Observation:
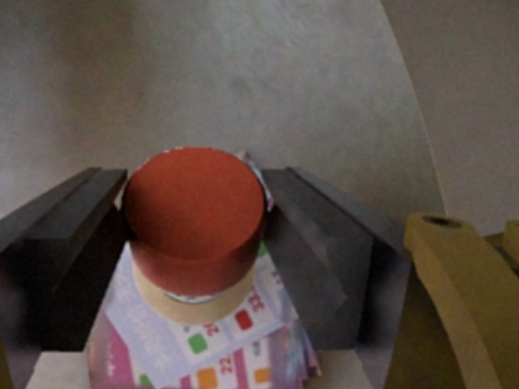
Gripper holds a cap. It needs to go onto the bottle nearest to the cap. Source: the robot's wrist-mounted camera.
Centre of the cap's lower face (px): (194, 236)
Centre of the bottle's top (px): (194, 254)
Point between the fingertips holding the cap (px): (194, 200)
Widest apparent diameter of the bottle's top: 96 px
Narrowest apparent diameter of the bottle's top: 93 px
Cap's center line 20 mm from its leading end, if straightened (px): (195, 225)
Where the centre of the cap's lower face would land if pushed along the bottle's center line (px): (194, 248)

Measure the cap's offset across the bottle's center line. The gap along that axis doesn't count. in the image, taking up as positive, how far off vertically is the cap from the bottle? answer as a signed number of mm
+2.5 mm

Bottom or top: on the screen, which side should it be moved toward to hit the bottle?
bottom

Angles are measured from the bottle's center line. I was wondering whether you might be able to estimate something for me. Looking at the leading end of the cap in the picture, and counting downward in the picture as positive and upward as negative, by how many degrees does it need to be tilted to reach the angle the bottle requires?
-22°

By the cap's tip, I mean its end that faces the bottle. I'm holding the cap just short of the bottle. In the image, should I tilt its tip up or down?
Up
